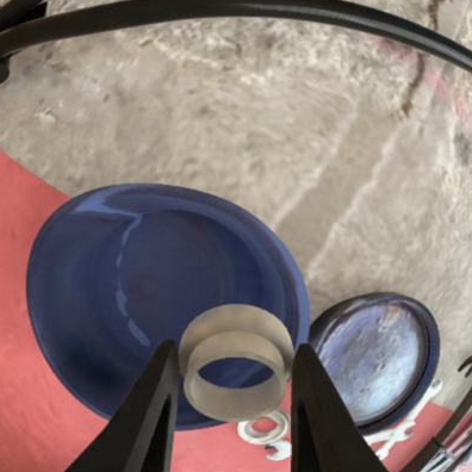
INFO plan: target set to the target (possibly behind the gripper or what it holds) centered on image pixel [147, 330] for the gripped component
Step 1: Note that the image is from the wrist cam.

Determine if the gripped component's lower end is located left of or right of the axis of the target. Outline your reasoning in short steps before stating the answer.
Leading end at [236, 353], target at [147, 330]
Gap along the axis ≈ 28.0 mm
Pushed straight in, it lands at [235, 319]
Its miss has a component of 80.1 px right
Scale that way ≈ 2.27 px/mm
Offset = 80.1 / 2.27 = 35.3 mm
So: right
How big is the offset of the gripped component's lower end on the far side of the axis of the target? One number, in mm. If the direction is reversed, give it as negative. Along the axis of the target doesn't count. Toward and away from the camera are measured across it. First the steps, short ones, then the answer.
Leading end at [236, 353], target at [147, 330]
Gap along the axis ≈ 28.0 mm
Pushed straight in, it lands at [235, 319]
Its miss has a component of 39.5 px closer to the camera
Scale that way ≈ 2.01 px/mm
Offset = 39.5 / 2.01 = 19.7 mm
So: -19.7
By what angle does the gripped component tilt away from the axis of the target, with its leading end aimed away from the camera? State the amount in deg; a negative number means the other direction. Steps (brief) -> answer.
If it were straight, the gripped component would be seen about 31° from end-on
It's seen about 38° from end-on
Its tail end leans 38 - 31 = 7° farther from the camera, so its leading end points closer to the camera
So: -7
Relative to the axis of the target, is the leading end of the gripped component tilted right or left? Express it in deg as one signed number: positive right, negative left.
-2
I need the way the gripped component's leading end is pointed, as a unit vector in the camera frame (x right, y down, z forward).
[0.07, -0.39, 0.92]
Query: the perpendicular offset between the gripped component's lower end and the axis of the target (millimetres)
40.4
